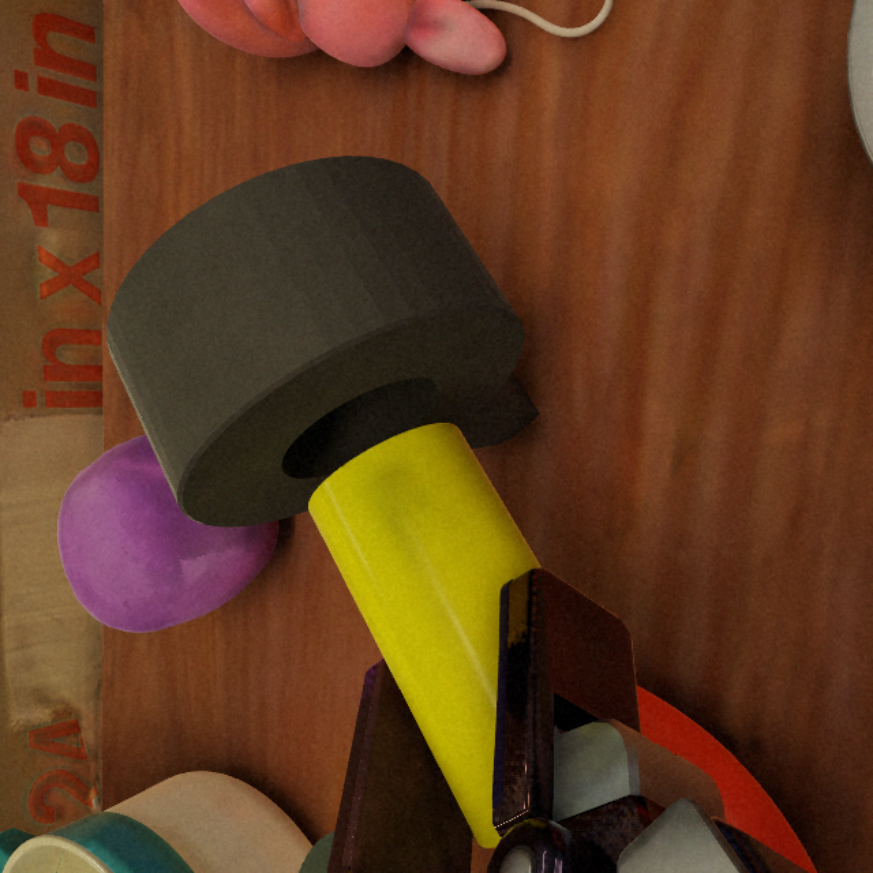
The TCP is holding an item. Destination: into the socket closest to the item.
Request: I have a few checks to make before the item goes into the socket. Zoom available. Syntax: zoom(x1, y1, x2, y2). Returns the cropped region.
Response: zoom(170, 300, 570, 700)
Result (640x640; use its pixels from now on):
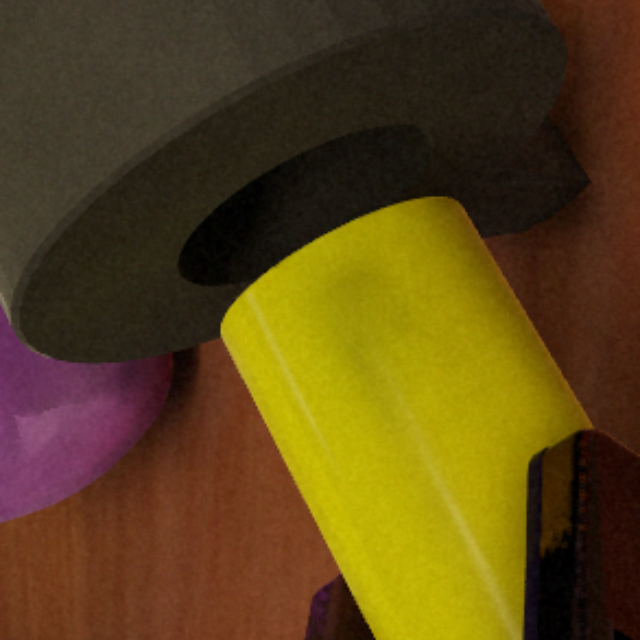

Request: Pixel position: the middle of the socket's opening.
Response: (309, 209)

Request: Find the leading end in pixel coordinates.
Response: (342, 270)

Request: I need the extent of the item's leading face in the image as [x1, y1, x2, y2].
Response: [219, 194, 460, 341]

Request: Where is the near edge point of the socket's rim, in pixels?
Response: (283, 162)

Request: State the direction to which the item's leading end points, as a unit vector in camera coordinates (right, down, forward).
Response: [-0.48, -0.83, 0.28]

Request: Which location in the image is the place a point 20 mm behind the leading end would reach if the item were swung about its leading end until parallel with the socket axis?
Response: (431, 431)

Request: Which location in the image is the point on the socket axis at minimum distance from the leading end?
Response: (341, 266)

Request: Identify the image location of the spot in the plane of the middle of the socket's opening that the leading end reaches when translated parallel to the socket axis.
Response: (311, 214)
